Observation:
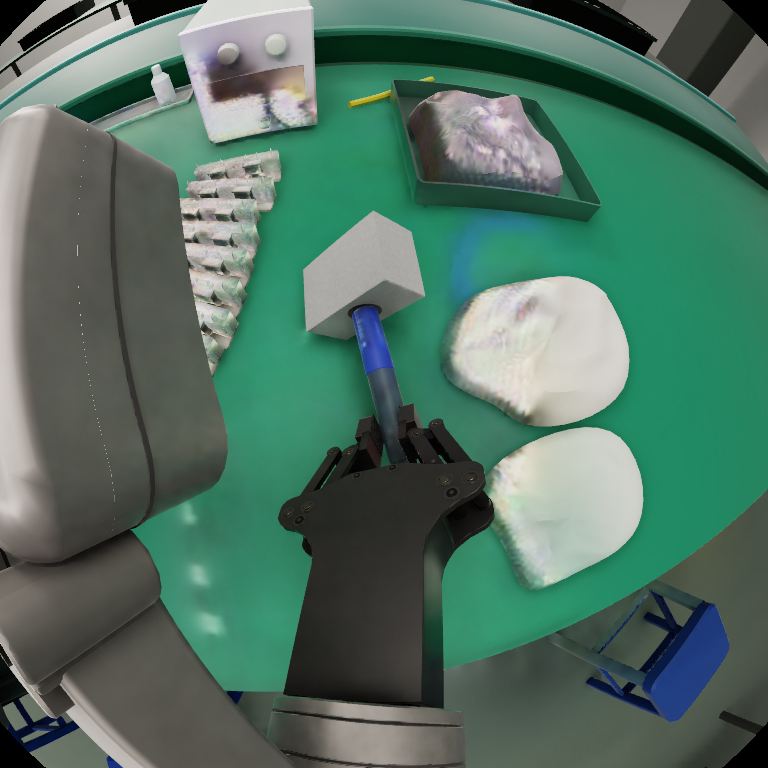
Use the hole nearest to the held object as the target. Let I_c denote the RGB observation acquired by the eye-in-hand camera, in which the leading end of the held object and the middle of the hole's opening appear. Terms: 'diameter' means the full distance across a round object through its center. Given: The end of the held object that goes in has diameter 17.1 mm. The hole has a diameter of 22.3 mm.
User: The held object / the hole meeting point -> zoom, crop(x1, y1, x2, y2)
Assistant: crop(270, 260, 420, 410)
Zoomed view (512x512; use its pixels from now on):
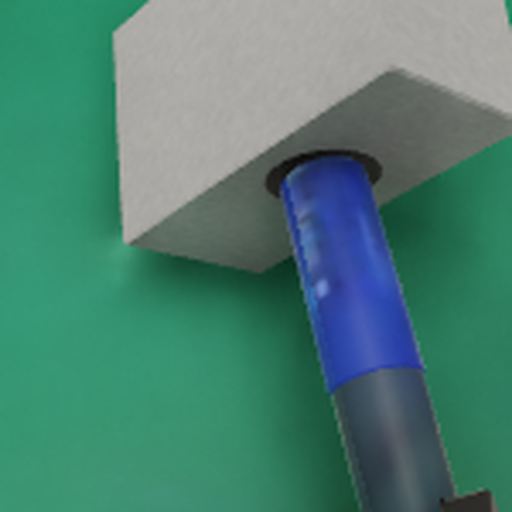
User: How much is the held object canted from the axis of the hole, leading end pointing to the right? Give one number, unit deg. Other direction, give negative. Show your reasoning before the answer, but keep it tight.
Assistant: Leading end at (322, 176)
50 mm back along its center line: (388, 425)
If it were straight, that would be at (355, 434)
The difference has a component of 34.0 px to the right
At about 5.78 px/mm, that's 34.0 / 5.78 = 5.9 mm
Its back end leans asin(5.9 / 50) = 7° that way, so its leading end points to the left
Final answer: -7
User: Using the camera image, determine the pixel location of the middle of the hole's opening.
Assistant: (323, 177)
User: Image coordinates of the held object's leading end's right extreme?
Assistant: (365, 166)
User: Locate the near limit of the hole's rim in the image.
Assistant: (320, 150)
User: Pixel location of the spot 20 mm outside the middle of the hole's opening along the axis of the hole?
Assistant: (335, 274)
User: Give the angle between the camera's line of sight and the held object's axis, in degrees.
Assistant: 62 deg
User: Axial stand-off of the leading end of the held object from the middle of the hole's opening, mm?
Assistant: 1.2 mm
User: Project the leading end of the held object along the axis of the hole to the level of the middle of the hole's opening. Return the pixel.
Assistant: (321, 170)
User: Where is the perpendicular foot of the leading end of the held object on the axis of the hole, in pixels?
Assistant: (324, 183)
